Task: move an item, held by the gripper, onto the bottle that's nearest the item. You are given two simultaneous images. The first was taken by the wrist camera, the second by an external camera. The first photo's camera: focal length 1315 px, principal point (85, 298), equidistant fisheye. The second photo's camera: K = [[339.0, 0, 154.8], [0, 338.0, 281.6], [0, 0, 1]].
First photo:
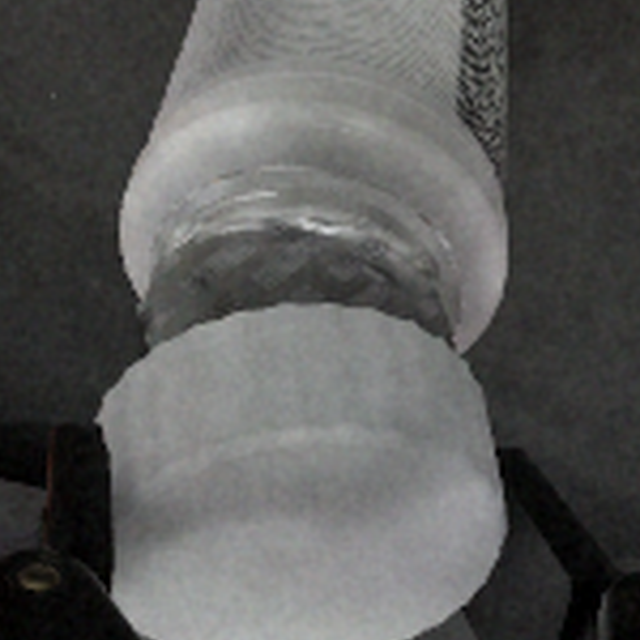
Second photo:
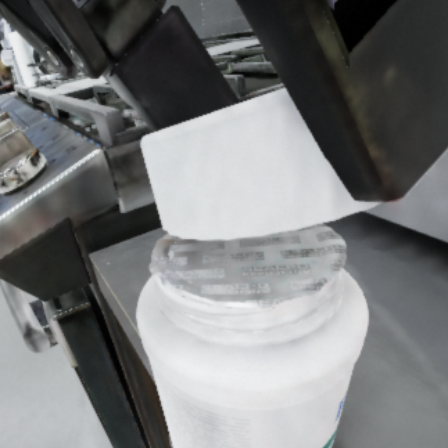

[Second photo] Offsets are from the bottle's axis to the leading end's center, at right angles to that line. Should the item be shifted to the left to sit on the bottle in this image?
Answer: Yes
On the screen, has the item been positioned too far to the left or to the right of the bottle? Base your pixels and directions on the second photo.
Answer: It has been positioned too far to the right.
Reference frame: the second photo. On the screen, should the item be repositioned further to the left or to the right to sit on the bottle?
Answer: It should be repositioned further to the left.
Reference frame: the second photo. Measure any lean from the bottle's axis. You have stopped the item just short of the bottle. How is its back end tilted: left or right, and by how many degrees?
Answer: Left, 10.5°
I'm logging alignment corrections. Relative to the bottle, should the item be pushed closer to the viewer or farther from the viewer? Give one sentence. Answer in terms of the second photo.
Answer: It should be pushed closer to the viewer.
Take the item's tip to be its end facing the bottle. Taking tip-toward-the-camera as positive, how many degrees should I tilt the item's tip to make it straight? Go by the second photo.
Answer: -9.6 degrees
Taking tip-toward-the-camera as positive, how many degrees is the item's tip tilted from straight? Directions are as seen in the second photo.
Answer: 9.6 degrees
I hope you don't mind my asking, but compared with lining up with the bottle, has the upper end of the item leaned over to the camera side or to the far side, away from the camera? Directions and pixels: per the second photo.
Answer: Far side
